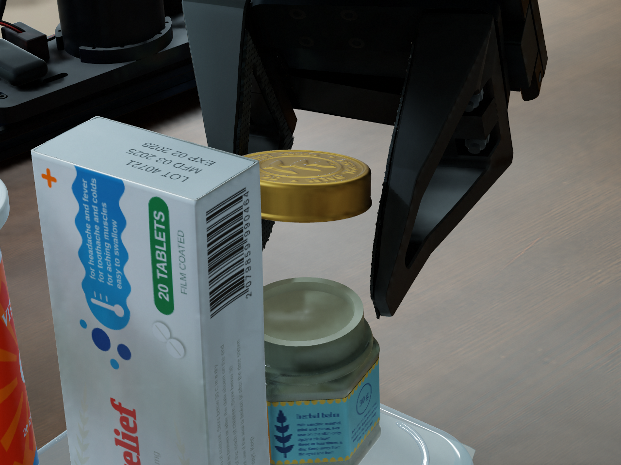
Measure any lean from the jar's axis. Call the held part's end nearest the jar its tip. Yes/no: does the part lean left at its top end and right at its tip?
no

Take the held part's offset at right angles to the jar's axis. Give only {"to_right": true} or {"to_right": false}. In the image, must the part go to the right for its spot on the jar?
{"to_right": false}

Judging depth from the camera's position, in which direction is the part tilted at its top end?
Away from the camera's position

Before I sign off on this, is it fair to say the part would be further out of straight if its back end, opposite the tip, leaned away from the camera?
Yes
